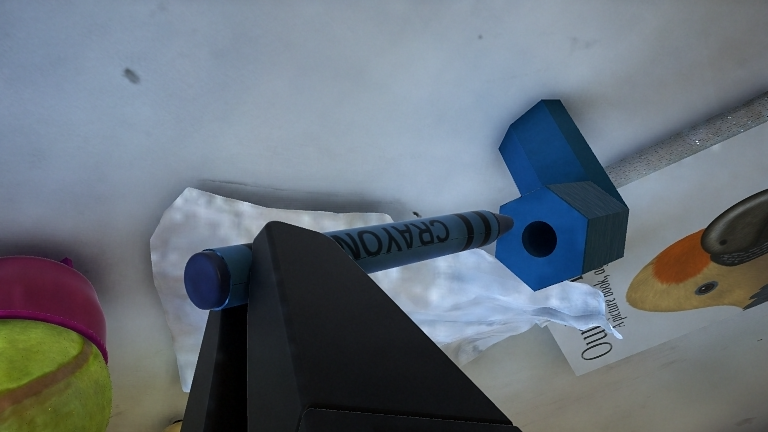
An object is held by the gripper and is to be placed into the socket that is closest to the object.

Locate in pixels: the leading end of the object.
(507, 223)
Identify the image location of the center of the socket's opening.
(539, 239)
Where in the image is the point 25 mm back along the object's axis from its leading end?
(451, 233)
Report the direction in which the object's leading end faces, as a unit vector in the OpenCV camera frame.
[0.60, -0.08, 0.79]
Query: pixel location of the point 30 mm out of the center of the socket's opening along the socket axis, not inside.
(488, 252)
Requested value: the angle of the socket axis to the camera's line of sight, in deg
24°
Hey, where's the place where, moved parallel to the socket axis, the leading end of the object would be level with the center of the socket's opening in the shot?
(555, 213)
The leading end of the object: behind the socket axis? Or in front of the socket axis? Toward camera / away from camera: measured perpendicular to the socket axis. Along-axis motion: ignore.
in front
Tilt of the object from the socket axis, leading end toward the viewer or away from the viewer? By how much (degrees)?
toward, 1°
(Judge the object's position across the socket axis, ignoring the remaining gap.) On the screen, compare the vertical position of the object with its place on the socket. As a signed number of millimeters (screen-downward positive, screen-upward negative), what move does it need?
+5.7 mm
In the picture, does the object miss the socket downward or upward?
It misses upward in the picture.
